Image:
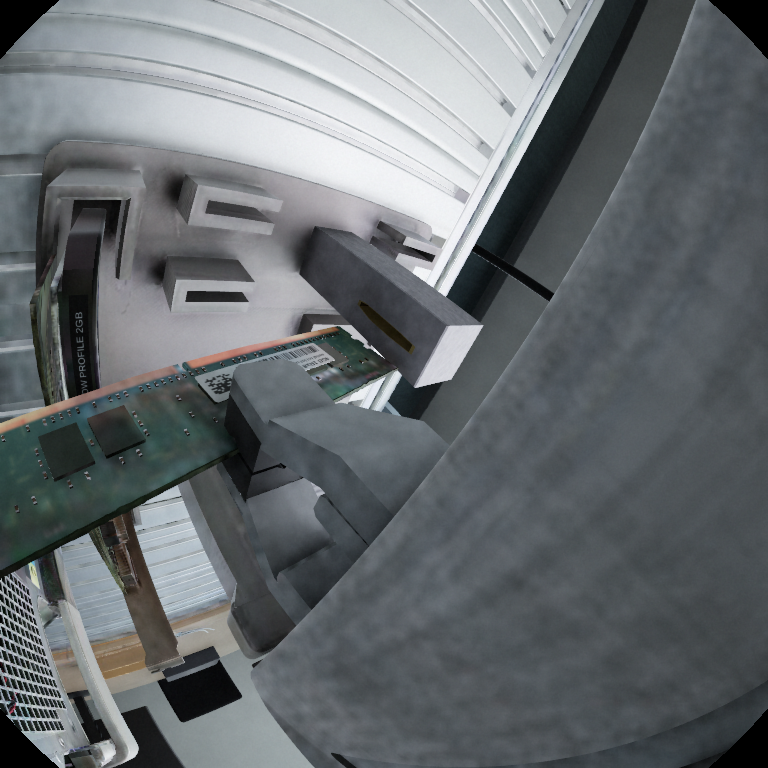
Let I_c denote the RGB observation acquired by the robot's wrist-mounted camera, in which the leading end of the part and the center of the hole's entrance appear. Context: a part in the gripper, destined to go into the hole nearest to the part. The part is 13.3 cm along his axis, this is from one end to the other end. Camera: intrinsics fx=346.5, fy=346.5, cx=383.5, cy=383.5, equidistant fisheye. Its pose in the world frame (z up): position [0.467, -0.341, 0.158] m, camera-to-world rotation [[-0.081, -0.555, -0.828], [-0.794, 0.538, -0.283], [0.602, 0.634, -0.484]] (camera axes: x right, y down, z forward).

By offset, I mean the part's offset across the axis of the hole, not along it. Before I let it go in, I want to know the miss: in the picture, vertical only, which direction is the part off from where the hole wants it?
Down

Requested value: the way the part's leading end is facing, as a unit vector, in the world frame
[-0.59, -0.76, -0.29]

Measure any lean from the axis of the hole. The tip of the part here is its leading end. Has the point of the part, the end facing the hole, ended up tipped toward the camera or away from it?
Away from it

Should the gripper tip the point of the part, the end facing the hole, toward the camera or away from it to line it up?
Toward the camera

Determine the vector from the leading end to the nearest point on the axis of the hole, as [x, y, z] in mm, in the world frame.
[7.9, -5.2, -1.2]

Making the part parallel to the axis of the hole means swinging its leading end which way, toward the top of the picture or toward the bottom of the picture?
Down

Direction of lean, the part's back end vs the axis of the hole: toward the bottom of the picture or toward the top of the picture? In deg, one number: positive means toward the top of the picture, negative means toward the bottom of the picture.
-6.4

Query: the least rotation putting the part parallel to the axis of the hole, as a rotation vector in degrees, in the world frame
[-14, 9, 4]

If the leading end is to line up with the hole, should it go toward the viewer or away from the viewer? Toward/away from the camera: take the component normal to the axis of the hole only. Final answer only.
Toward

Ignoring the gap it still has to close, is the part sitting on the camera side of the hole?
No
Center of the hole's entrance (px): [383, 325]
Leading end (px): [366, 347]
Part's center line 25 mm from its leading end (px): [328, 360]
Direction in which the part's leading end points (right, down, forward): [0.48, -0.26, 0.84]
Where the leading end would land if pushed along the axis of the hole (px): [376, 346]
